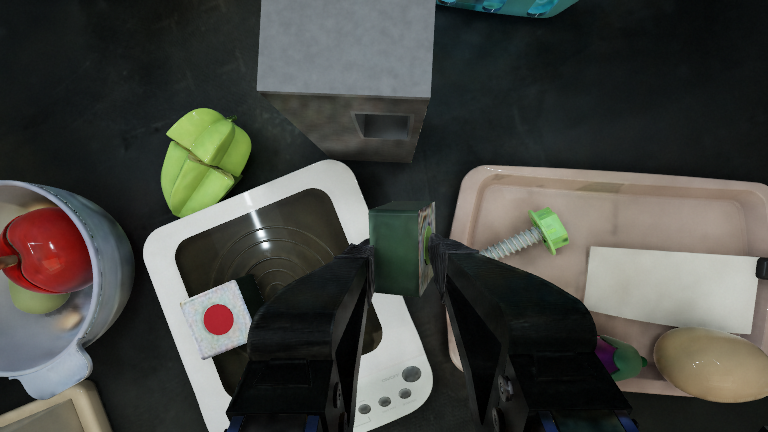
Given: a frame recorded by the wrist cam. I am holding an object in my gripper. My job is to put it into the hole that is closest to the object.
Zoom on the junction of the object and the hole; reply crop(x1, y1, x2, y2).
crop(340, 100, 580, 340)
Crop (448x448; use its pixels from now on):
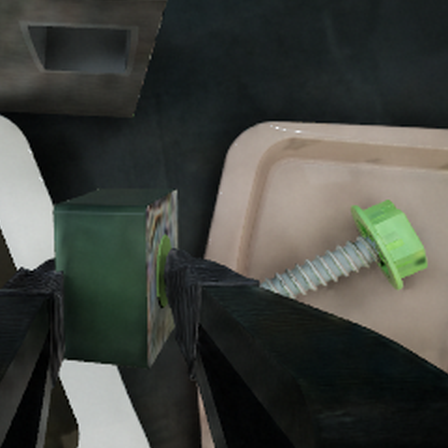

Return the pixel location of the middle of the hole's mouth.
(82,52)

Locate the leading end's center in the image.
(120,195)

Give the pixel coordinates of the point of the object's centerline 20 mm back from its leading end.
(122,273)

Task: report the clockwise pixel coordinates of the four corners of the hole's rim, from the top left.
(25,25), (132,29), (125,73), (43,69)

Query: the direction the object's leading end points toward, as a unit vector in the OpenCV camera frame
[-0.03, -0.99, -0.15]

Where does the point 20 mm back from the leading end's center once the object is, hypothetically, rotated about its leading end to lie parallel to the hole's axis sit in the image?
(116,275)

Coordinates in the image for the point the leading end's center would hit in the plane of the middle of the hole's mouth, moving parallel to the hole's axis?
(128,54)

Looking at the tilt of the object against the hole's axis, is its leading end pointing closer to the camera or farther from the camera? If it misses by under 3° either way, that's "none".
closer

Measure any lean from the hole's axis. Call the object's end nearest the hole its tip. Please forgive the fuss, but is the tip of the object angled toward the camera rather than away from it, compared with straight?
Yes

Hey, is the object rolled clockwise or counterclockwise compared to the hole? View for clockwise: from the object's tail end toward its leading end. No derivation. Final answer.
counterclockwise

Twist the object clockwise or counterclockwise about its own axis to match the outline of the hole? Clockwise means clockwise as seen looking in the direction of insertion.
clockwise

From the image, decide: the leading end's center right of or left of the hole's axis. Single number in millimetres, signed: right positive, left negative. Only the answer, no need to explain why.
+12

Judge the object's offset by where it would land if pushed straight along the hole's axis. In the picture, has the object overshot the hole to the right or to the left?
It has overshot to the right.

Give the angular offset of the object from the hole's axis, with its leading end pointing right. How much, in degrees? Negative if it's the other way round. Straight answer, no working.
-5

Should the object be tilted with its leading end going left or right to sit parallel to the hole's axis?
right

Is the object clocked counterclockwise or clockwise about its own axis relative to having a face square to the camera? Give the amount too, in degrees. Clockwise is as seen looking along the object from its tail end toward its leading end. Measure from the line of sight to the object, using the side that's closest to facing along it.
16° counterclockwise

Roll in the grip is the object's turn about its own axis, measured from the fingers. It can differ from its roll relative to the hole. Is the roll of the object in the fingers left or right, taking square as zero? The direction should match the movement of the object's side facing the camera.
left
